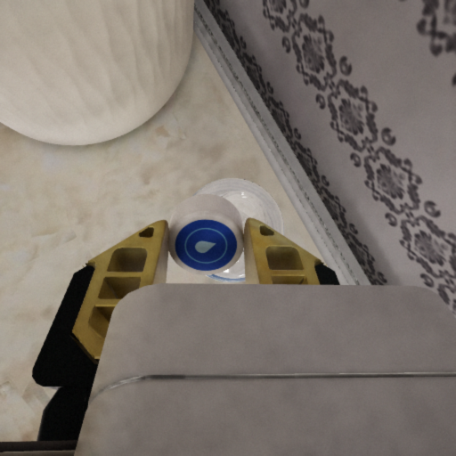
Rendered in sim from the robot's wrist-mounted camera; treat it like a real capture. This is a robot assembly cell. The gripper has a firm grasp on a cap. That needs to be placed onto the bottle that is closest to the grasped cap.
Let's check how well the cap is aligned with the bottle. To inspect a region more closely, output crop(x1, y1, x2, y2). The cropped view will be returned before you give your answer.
crop(90, 130, 300, 340)
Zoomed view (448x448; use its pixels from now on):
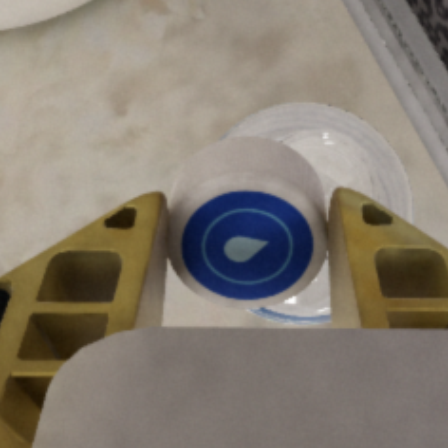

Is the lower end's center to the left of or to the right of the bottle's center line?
left

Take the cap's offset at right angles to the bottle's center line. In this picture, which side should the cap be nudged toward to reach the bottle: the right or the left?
It should be nudged toward the right.

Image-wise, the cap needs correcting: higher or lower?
Higher

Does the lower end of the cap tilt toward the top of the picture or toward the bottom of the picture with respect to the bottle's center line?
up

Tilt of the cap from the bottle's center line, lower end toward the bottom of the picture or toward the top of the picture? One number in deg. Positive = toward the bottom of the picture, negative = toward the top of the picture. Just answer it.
-37
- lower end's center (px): (247, 205)
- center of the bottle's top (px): (319, 188)
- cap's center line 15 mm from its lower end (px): (247, 246)
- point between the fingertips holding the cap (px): (248, 198)
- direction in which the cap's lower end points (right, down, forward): [-0.05, -0.52, 0.86]

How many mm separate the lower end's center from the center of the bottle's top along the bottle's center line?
Hard to tell from nearly end-on: about 9 to 27 mm. A side view would help.
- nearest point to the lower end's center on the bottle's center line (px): (325, 180)
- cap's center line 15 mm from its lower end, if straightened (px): (247, 196)
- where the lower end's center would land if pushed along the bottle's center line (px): (248, 211)
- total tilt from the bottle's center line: 37 degrees
